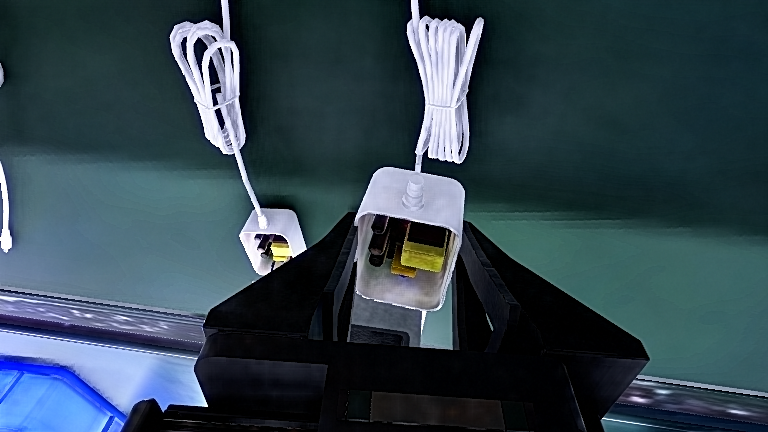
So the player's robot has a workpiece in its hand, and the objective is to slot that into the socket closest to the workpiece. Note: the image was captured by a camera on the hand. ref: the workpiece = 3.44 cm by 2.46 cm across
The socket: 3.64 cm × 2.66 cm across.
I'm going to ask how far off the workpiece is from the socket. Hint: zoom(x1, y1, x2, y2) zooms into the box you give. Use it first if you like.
zoom(180, 90, 510, 420)
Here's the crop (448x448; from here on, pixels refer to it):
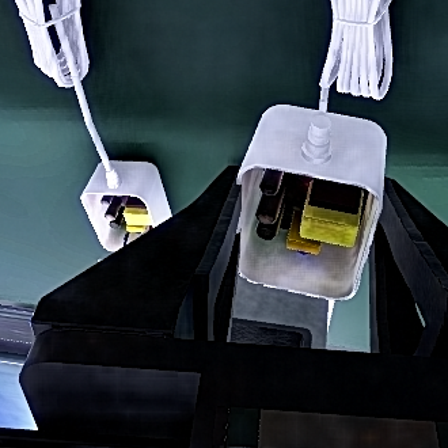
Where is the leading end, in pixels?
[300, 258]
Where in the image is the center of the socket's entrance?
[255, 357]
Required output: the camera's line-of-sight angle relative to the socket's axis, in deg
28
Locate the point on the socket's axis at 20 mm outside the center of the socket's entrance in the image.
[257, 329]
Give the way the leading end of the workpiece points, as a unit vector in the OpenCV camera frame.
[-0.07, 0.70, 0.71]
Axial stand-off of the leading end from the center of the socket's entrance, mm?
63.4 mm
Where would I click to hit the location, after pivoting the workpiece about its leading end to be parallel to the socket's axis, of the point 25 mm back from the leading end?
[309, 201]
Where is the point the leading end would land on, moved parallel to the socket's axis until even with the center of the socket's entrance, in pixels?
[283, 362]
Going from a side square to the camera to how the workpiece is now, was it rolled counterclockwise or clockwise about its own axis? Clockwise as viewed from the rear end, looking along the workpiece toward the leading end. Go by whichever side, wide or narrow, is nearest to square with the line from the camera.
Clockwise
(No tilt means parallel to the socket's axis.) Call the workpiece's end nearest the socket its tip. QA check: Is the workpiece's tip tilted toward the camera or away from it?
The tip is tilted 2° away from the camera.
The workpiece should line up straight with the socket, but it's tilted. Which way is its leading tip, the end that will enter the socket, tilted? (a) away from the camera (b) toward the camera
a
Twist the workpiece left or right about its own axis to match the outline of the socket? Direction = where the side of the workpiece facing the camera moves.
Right
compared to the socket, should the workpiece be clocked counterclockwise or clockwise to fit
counterclockwise
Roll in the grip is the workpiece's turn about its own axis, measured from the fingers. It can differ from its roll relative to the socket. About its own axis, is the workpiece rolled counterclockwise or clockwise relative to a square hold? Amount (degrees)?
9° clockwise
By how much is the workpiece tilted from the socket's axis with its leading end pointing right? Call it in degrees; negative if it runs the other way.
0
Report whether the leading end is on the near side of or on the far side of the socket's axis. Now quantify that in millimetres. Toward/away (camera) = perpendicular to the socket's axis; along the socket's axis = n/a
0.2 mm to the near side
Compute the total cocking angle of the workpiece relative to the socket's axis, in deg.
2
